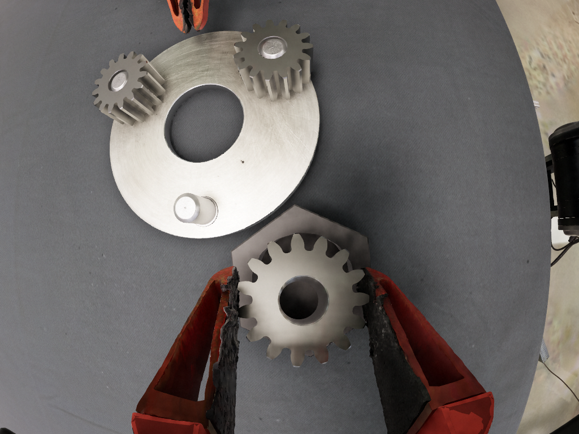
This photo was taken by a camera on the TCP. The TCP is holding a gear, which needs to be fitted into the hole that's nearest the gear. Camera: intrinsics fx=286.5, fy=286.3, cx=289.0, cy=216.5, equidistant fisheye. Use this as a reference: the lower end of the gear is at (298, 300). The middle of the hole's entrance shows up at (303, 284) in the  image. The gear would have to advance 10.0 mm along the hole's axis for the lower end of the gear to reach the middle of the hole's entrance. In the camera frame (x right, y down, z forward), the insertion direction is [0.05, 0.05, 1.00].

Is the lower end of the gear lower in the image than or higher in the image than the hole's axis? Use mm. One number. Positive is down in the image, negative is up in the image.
4.5
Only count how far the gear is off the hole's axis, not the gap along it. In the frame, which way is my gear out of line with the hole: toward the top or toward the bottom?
bottom
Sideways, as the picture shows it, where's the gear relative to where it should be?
Too far left
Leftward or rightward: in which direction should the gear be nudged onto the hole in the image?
Rightward
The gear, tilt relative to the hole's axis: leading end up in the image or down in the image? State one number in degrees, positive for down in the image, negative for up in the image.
13
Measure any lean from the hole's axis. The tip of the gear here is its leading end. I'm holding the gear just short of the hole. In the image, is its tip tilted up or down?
Down
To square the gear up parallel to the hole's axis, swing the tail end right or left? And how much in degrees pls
4° left
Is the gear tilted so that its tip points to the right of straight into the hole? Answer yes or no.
no
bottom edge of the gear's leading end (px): (299, 352)
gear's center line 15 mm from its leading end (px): (301, 300)
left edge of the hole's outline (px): (251, 283)
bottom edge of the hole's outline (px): (302, 333)
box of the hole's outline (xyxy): [252, 232, 355, 332]
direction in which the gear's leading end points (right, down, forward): [-0.03, 0.28, 0.96]
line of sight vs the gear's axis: 3°
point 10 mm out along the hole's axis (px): (303, 289)
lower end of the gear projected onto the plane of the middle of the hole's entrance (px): (299, 294)
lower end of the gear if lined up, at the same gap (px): (303, 289)
